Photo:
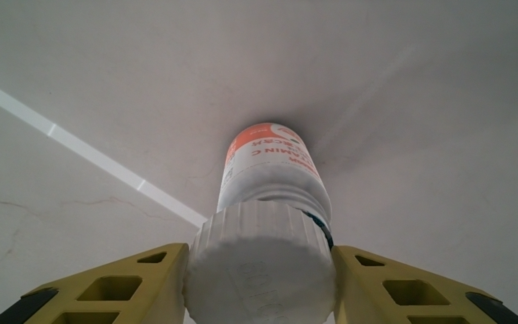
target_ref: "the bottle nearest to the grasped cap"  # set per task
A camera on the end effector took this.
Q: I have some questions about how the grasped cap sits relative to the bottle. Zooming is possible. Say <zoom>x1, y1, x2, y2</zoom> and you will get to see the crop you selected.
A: <zoom>100, 24, 400, 324</zoom>
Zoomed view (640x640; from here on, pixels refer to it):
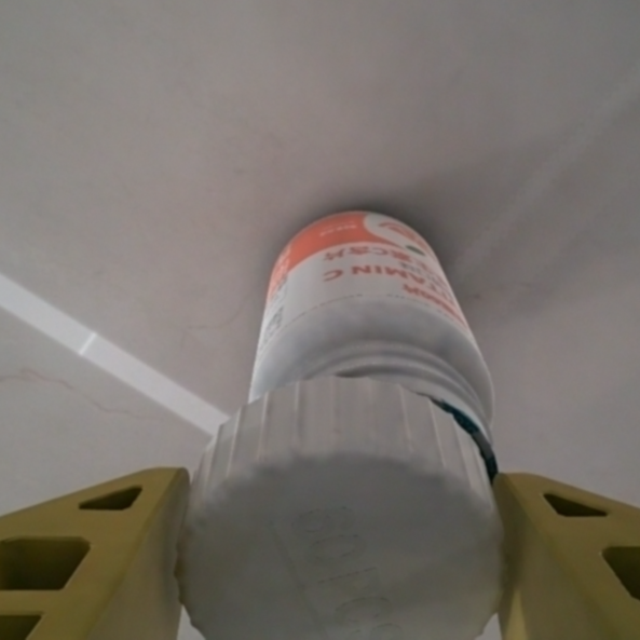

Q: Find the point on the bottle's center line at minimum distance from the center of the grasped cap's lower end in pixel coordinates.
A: x=383, y=508

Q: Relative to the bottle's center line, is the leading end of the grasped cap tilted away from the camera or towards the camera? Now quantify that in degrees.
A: towards, 1.0°

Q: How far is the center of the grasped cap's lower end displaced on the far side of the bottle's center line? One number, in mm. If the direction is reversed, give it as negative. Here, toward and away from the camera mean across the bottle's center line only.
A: -2.2

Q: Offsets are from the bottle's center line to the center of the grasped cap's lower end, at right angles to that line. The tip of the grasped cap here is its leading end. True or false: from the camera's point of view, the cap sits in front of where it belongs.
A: True

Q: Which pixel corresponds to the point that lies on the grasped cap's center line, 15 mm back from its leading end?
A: x=342, y=584

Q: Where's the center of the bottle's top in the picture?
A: x=381, y=493

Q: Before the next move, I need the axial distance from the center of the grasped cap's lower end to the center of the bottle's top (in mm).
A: 3.3 mm

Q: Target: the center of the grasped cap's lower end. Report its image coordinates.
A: x=340, y=500

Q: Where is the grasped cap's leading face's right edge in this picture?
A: x=487, y=489

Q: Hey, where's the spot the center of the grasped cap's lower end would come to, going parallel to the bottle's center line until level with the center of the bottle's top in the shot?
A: x=339, y=485
